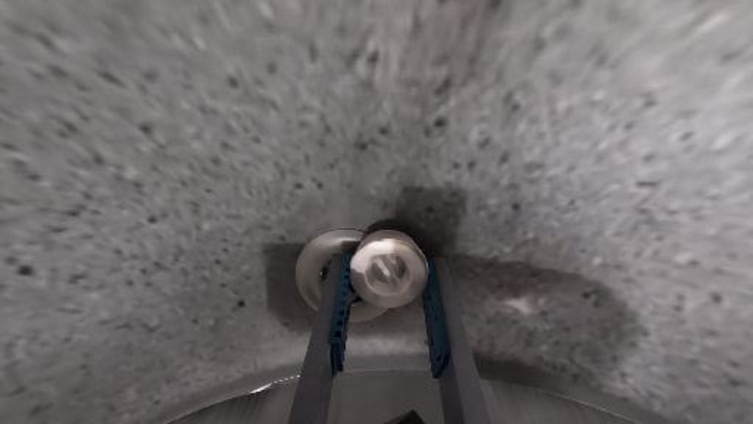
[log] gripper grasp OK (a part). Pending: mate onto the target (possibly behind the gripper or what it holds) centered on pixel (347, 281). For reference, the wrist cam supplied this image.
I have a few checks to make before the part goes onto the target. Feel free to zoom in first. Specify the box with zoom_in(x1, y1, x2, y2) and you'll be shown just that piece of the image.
zoom_in(280, 80, 560, 360)
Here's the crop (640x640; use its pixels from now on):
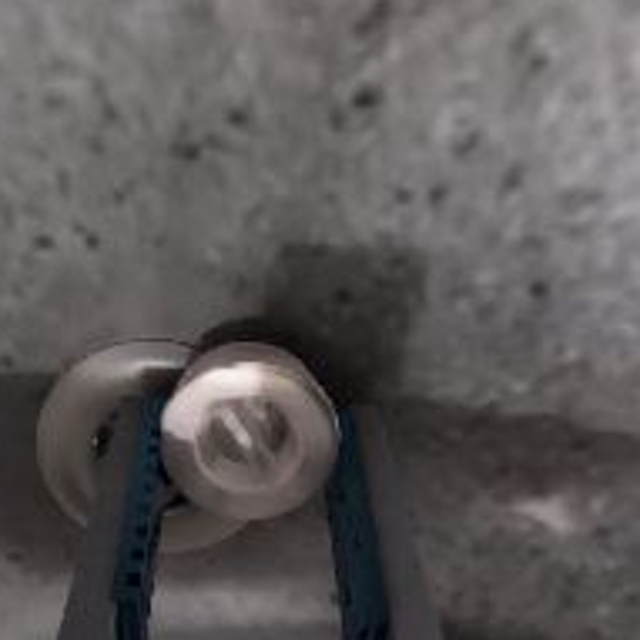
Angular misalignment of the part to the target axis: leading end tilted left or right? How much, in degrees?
0 degrees
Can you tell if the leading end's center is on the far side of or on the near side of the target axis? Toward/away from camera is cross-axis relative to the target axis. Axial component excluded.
Near side
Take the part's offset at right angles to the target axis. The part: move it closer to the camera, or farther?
Farther
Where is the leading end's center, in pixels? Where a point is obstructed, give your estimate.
(247, 406)
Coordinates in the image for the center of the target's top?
(156, 458)
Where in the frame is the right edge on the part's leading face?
(318, 415)
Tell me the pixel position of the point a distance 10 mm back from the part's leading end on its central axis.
(248, 429)
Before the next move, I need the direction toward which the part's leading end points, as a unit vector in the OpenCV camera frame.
[0.03, -0.30, 0.95]
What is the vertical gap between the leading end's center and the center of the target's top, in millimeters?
1.4
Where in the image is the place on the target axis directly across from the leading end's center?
(155, 461)
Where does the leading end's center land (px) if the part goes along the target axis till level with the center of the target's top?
(247, 403)
